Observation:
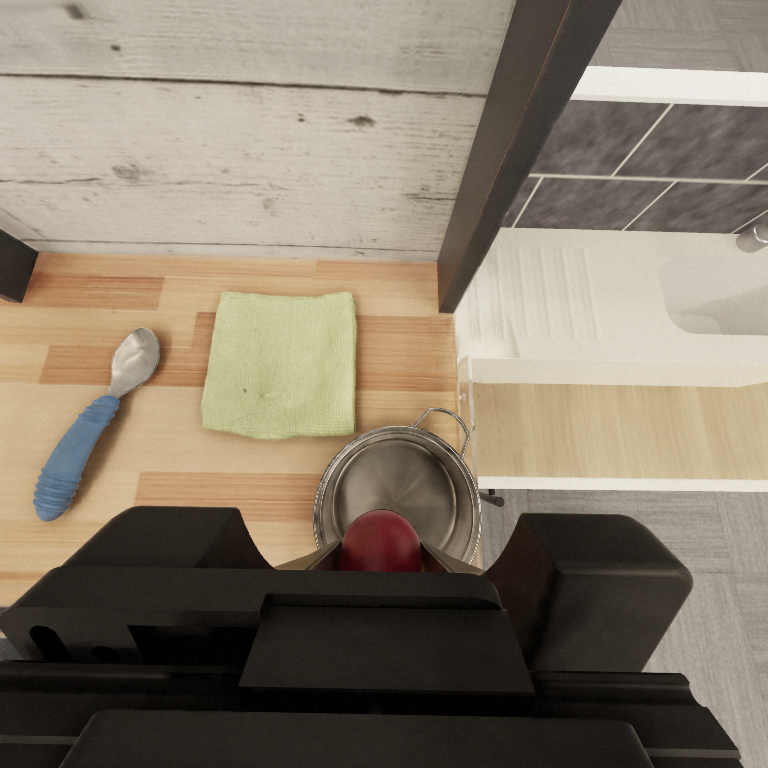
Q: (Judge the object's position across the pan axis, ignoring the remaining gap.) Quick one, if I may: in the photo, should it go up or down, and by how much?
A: Up, 17 mm
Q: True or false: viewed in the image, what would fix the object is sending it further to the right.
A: True
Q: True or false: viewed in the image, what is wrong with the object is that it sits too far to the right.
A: False
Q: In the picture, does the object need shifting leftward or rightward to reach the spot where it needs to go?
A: It needs shifting rightward.
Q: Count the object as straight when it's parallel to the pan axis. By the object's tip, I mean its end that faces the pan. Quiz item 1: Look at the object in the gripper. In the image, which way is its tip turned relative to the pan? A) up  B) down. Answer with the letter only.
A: A
